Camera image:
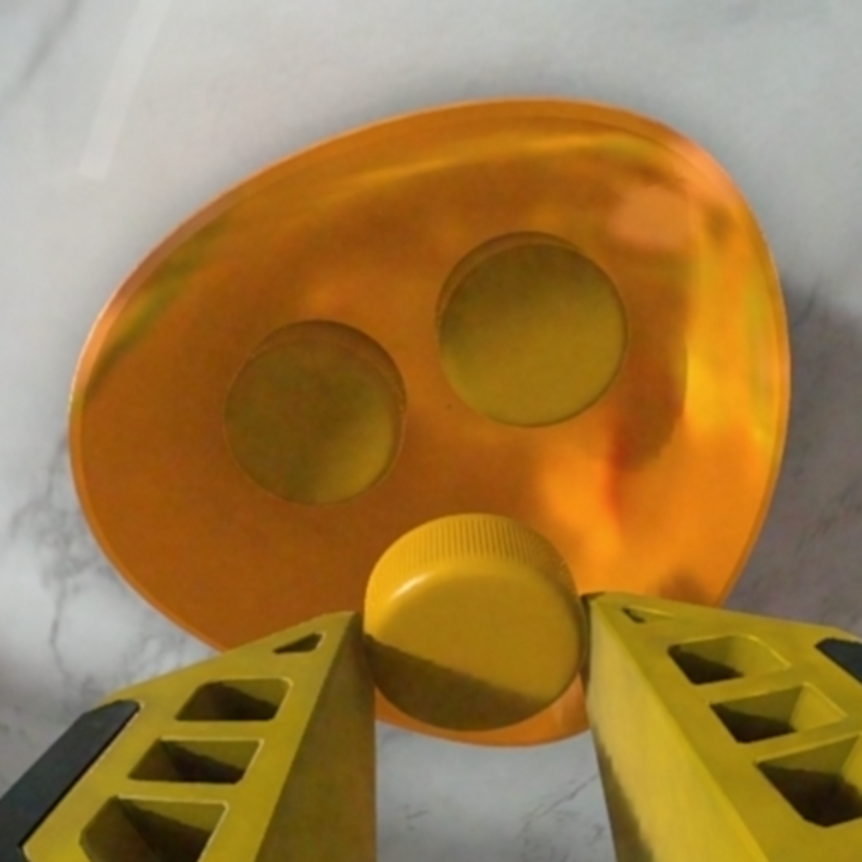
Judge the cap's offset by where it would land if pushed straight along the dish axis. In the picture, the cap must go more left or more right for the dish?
More left
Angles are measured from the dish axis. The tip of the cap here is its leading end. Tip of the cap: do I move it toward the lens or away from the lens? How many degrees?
Toward the lens, 6°
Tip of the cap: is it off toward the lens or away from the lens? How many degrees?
Away from the lens, 6°
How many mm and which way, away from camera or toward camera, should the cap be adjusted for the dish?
13.0 mm toward the camera.
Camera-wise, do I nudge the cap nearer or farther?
nearer
